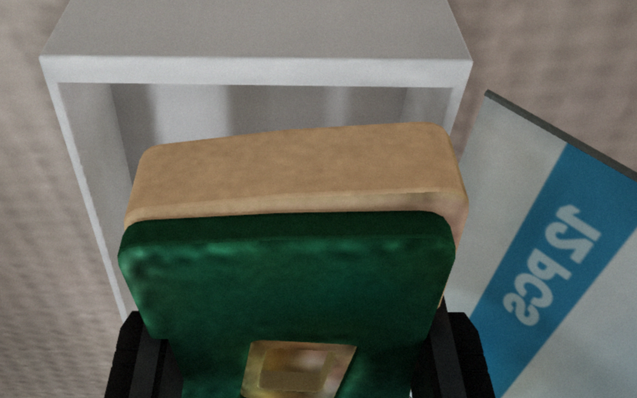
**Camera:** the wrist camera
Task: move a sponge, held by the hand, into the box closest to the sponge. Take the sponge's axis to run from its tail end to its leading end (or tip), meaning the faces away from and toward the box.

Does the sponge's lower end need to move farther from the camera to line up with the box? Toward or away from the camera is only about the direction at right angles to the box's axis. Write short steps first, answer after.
Leading end at [290, 277], box at [252, 261]
Gap along the axis ≈ 4.7 mm
Pushed straight in, it lands at [290, 264]
Its miss has a component of 1.7 px farther from the camera
Scale that way ≈ 2.05 px/mm
Offset = 1.7 / 2.05 = 0.8 mm
Answer: No
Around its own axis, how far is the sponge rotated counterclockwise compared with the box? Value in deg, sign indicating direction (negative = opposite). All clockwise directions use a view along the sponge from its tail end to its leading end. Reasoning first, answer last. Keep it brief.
Across its leading end, its midline runs from [171, 278] to [415, 275]
Matched to the box, that would run from [169, 271] to [413, 282]
So it's rolled about 5° counterclockwise
Answer: 5
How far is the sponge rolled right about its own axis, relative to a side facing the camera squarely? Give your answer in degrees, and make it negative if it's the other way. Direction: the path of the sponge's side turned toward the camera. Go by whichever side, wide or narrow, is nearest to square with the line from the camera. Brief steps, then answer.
Across its leading end, its midline runs from [171, 278] to [415, 275]
Square to the camera, that would run from [170, 276] to [415, 278]
So it's rolled about 2° left
Answer: -2
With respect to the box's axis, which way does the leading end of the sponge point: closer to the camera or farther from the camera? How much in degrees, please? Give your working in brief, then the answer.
If it were straight, the sponge would be seen about 54° from end-on
It's seen about 55° from end-on
Its tail end leans 55 - 54 = 1° farther from the camera, so its leading end points closer to the camera
Answer: Closer, 1 deg
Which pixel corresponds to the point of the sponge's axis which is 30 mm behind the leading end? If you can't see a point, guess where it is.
[290, 375]
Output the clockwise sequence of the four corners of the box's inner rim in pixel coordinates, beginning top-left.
[57, 81], [458, 92], [365, 365], [138, 354]
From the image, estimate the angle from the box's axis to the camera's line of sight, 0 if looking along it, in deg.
53 deg
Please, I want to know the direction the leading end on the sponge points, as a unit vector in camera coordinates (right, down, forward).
[0.06, -0.74, 0.67]
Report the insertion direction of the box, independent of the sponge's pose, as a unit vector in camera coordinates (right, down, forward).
[0.06, -0.73, 0.68]
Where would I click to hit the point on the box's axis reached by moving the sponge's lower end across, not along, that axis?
[251, 274]
